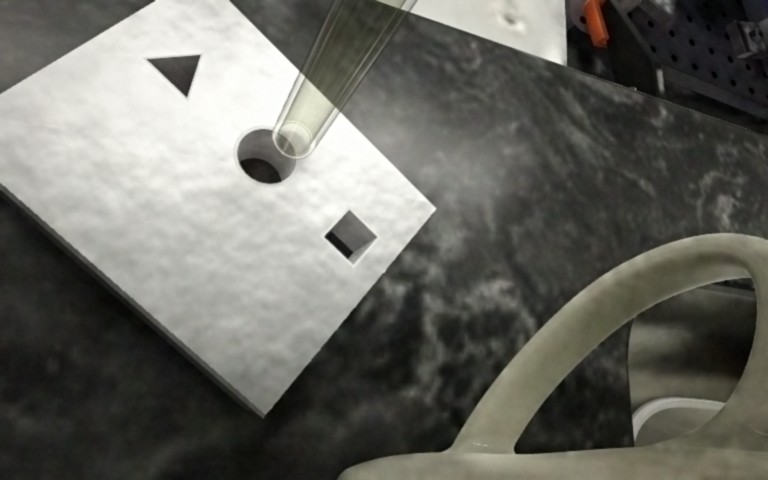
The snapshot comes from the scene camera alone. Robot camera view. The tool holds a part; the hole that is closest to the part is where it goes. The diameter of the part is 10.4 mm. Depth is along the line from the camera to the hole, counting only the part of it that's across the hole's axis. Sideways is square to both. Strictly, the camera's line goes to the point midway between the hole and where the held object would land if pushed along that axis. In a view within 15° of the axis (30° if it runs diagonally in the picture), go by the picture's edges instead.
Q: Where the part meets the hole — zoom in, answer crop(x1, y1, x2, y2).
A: crop(210, 70, 380, 240)
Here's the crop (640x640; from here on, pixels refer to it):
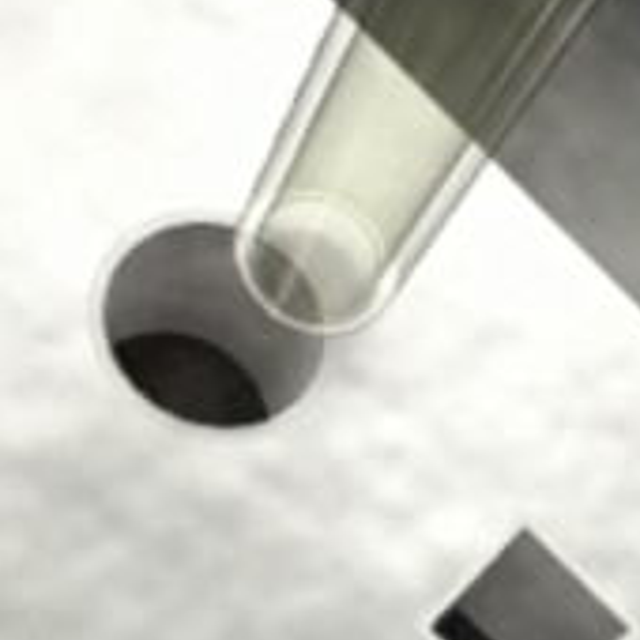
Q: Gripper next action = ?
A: Move the part 4 mm left and 6 mm to the near side. Then guide it straight in.
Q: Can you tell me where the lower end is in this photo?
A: [315, 260]
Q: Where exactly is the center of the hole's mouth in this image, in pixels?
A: [216, 324]
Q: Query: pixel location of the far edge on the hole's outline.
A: [259, 236]
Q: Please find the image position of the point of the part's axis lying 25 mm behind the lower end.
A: [431, 57]
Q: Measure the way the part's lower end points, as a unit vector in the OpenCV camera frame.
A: [-0.40, 0.23, 0.89]
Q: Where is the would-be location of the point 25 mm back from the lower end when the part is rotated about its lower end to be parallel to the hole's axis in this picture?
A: [424, 53]
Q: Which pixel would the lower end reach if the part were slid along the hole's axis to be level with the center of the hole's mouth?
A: [305, 280]
